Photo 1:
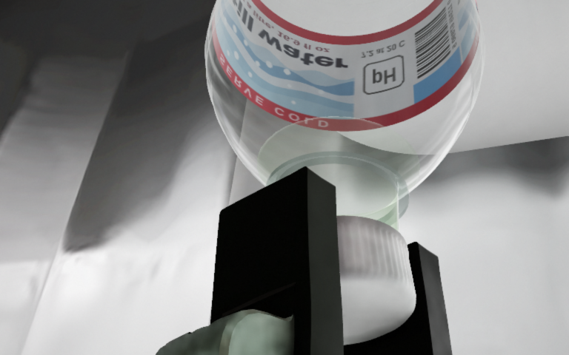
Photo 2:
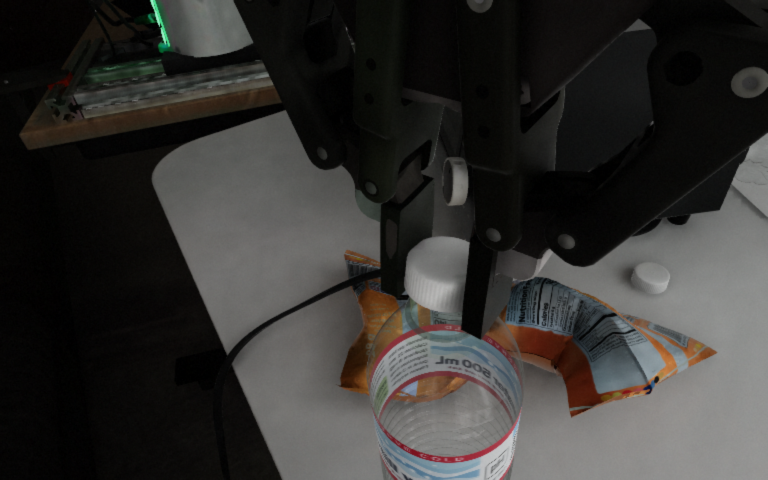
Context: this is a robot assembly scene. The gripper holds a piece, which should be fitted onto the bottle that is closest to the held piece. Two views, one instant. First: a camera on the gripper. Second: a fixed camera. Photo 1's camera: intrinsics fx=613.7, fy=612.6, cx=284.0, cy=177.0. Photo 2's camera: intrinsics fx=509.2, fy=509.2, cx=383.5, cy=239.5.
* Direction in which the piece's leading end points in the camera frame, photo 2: [-0.04, 0.82, 0.58]
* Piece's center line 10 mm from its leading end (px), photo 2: (447, 261)
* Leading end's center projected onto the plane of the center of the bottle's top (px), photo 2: (444, 309)
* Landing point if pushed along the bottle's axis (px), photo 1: (335, 202)
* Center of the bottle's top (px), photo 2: (444, 308)
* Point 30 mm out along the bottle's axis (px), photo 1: (328, 351)
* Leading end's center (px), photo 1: (333, 259)
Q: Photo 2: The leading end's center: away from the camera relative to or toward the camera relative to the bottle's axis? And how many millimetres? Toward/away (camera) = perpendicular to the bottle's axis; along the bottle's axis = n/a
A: Toward, 0.4 mm
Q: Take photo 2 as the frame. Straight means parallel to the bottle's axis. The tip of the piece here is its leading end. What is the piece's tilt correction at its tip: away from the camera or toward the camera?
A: The tip needs 6° away from the camera.
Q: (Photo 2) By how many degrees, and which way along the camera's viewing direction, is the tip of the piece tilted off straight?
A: 6° toward the camera
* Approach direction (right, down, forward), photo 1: [0.09, -0.81, 0.58]
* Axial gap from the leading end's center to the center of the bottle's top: 12.5 mm
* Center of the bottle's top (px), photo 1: (335, 201)
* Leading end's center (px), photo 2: (444, 284)
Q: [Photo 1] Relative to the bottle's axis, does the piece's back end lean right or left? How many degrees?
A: Right, 8 deg
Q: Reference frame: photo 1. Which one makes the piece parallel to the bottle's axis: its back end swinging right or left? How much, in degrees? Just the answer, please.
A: Left, 8 deg
